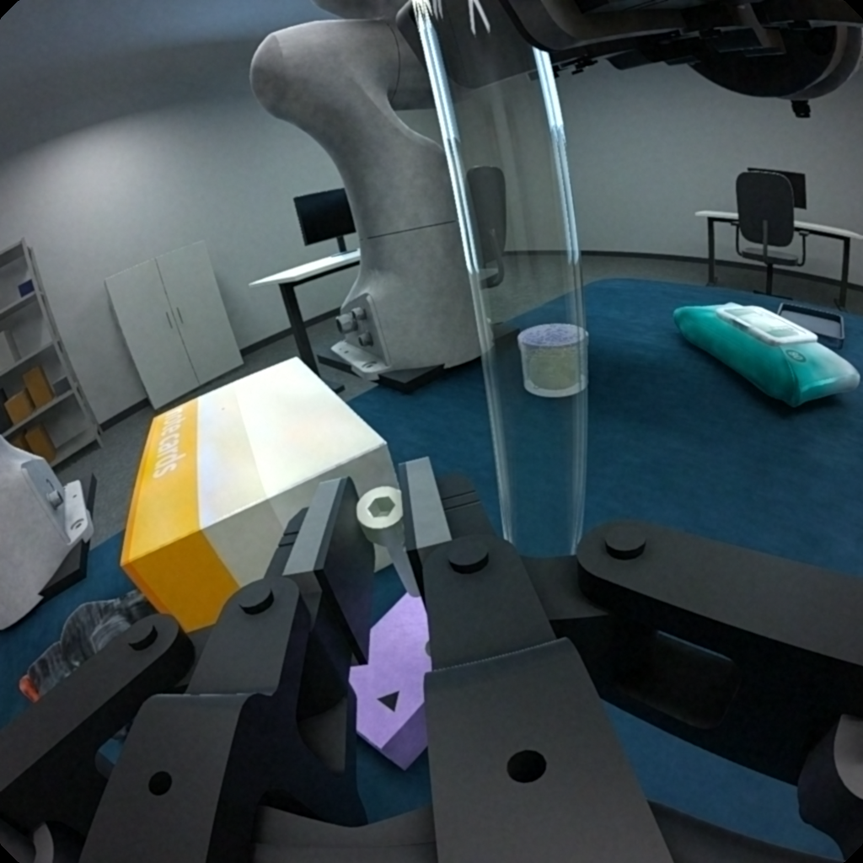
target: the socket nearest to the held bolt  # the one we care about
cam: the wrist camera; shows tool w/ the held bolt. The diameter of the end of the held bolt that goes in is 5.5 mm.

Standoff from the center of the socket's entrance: 3.23 cm
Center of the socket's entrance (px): (438, 647)
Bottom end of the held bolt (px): (416, 589)
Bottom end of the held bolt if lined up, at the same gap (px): (419, 594)
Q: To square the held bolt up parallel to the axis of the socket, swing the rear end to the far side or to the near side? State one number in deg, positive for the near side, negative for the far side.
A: -11.7
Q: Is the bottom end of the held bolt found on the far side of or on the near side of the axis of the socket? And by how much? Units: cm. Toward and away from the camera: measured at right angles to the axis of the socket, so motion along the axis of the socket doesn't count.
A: Far side, 0.20 cm
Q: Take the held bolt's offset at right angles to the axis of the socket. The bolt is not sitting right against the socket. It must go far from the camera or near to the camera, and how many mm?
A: Near to the camera, by 2.0 mm.
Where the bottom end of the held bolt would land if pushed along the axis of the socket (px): (436, 642)
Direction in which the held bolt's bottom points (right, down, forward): [0.16, 0.73, 0.66]
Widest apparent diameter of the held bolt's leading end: 19 px
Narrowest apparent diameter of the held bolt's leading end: 16 px
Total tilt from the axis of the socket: 11.9°
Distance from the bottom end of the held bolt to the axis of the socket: 0.21 cm
